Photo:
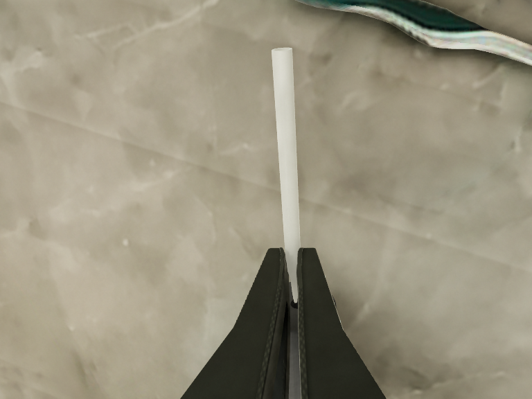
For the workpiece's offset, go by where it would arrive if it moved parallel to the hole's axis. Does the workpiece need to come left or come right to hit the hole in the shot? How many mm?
Right, 1 mm
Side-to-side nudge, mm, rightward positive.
1 mm
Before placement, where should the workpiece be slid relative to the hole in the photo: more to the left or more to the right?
It should be slid more to the right.
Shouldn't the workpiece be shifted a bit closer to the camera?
No
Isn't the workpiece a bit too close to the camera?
Yes
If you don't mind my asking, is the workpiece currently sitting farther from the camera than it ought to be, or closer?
closer
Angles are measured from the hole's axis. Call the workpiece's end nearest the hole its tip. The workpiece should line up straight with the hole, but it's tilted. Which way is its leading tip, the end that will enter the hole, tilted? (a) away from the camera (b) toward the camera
a
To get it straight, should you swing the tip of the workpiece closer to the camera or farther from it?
closer
